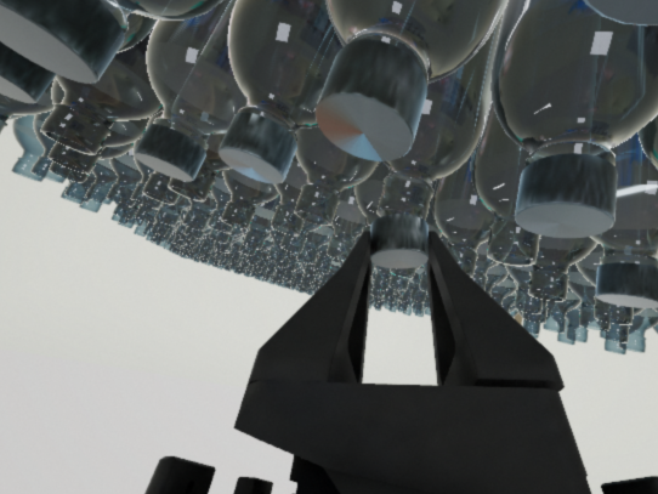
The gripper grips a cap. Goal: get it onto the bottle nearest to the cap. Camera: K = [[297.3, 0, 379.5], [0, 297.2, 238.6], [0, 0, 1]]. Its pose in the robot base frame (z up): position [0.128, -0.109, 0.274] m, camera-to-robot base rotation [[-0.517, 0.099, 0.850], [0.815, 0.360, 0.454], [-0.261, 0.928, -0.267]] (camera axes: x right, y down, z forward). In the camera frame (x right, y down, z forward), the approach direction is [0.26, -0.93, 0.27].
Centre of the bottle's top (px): (400, 218)
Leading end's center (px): (399, 227)
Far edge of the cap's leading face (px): (396, 238)
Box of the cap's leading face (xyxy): [370, 213, 427, 238]
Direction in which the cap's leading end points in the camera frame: [0.02, -0.92, 0.40]
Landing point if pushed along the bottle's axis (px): (401, 218)
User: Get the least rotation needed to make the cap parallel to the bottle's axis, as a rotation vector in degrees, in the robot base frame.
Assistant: [8, 14, 0]
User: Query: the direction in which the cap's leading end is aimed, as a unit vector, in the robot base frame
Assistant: [0.24, -0.14, -0.96]
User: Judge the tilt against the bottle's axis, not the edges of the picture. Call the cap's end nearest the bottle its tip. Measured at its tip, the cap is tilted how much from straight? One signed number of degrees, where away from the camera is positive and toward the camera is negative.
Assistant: +8°
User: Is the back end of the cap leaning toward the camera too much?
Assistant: Yes
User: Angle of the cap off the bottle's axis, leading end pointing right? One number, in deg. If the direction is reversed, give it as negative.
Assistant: -14
